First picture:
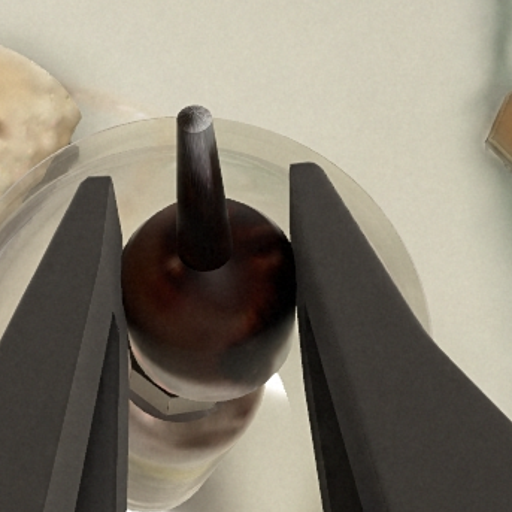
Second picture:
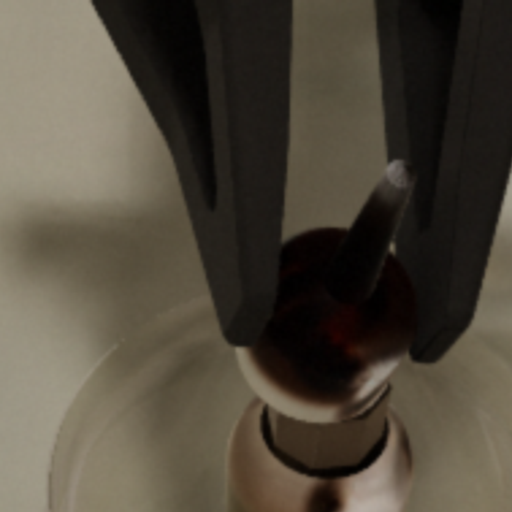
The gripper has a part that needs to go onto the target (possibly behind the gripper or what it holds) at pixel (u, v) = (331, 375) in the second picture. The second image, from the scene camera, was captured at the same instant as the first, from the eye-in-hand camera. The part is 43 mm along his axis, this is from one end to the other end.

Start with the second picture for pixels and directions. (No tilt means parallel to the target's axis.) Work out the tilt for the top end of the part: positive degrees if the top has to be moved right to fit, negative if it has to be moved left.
-9°
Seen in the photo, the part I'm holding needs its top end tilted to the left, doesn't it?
Yes
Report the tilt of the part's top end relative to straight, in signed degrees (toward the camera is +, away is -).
+10°
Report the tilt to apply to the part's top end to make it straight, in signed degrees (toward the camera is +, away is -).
-10°
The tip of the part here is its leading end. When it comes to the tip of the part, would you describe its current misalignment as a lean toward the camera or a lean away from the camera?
Away
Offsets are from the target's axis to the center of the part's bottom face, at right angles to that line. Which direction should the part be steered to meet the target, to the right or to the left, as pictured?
It should be steered to the right.
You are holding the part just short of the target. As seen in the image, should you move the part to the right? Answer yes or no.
Yes
